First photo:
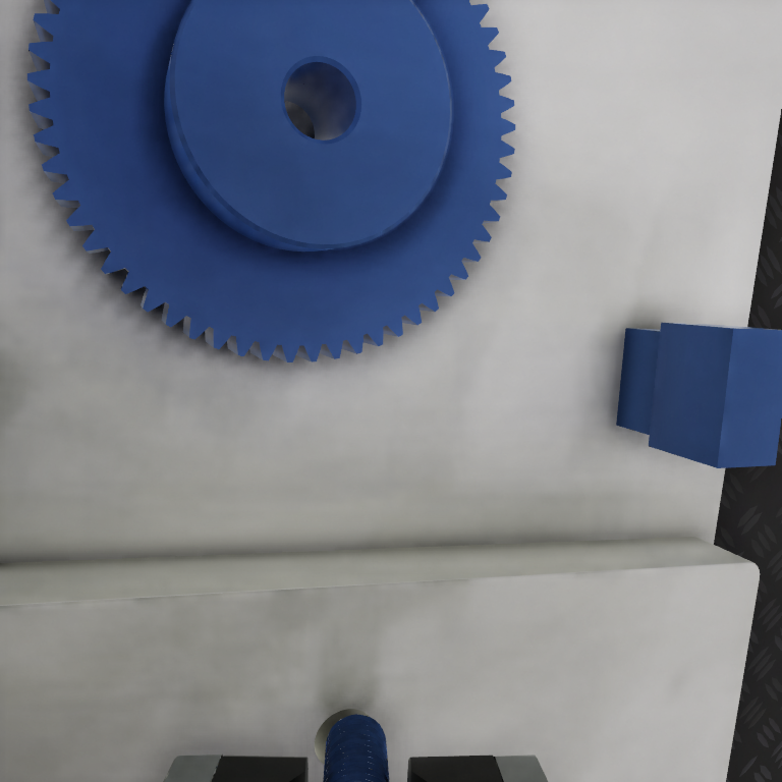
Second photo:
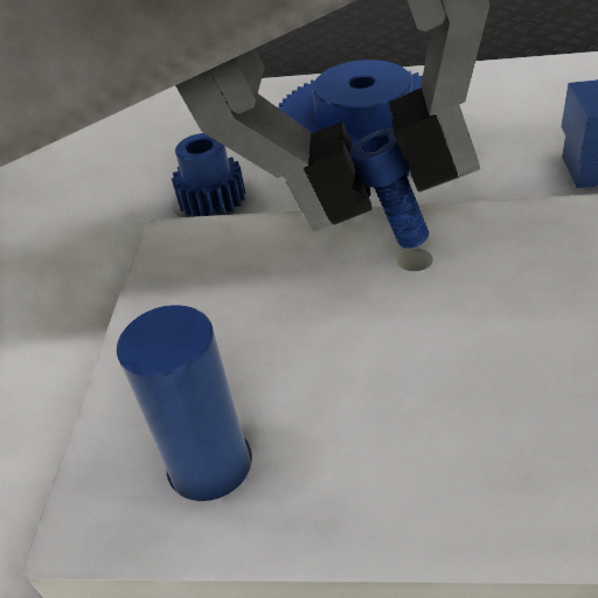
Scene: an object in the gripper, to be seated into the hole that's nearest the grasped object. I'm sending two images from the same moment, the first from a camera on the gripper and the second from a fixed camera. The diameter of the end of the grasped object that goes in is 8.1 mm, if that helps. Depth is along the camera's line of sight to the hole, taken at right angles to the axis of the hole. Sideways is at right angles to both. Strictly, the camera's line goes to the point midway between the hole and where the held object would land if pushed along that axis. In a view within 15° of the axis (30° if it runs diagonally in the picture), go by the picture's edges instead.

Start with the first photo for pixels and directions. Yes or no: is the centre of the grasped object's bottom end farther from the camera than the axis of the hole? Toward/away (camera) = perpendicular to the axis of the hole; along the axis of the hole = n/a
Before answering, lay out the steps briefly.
The first photo: leading end at (356,741), hole at (345,739)
The second photo: leading end at (413,238), hole at (414,259)
Let g be the gap along the axis, d the offset away from the first photo's camera, and s the offset to the right in the first photo
s ≈ 1.2 mm
In the first photo it looks 1.0 mm out along the axis: 0.62 g + 0.78 d - 0.01 s = 1.0
In the second photo it looks 5.2 mm out along the axis: 0.76 g - 0.55 d + 0.34 s = 5.2
Solving: g = 4.6 mm, d = -2.4 mm
=> no

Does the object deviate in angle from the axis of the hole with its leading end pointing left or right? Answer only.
right

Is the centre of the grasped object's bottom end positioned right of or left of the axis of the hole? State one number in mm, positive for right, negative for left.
1.2

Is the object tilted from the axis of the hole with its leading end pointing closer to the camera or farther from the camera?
farther
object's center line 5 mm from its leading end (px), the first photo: (356,761)
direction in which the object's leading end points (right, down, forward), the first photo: [-0.05, -0.03, 1.00]
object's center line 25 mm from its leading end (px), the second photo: (378,153)
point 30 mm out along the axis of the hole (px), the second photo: (414,156)
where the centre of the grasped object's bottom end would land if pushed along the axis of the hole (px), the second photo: (413,252)
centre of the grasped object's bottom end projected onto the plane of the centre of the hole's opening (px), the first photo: (346,722)
